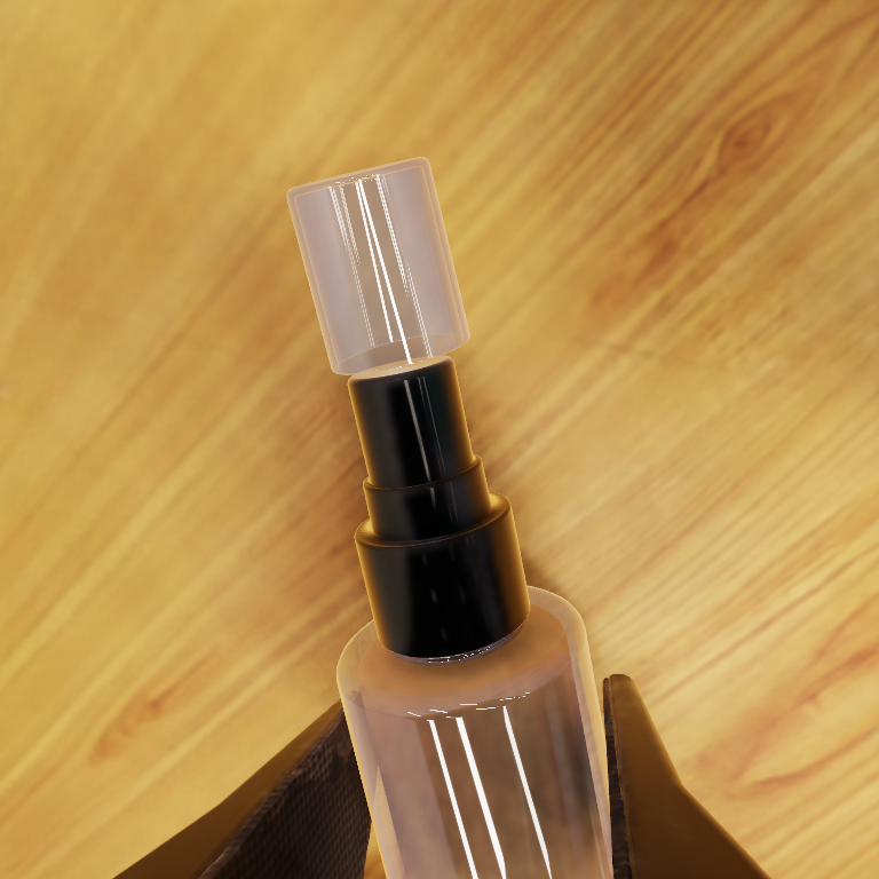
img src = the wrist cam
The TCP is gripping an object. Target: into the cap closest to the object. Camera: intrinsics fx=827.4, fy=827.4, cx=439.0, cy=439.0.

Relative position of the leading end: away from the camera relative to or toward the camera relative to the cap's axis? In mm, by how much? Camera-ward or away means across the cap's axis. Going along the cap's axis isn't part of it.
1.9 mm toward
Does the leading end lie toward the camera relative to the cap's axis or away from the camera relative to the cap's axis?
toward
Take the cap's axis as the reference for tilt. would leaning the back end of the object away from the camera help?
yes
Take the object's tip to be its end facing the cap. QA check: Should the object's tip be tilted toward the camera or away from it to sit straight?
The tip should be tilted 5° toward the camera.
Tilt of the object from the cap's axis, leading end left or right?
right
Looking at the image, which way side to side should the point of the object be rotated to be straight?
Left
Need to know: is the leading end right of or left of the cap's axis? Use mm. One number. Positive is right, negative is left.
-0.7
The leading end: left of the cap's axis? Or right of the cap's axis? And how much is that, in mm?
0.7 mm left
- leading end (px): (399, 366)
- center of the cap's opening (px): (401, 352)
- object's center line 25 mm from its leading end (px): (436, 538)
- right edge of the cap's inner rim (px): (463, 337)
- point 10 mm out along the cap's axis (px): (417, 420)
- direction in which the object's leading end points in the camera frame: [-0.20, -0.96, -0.22]
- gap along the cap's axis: 1.4 mm
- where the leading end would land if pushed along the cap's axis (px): (396, 356)
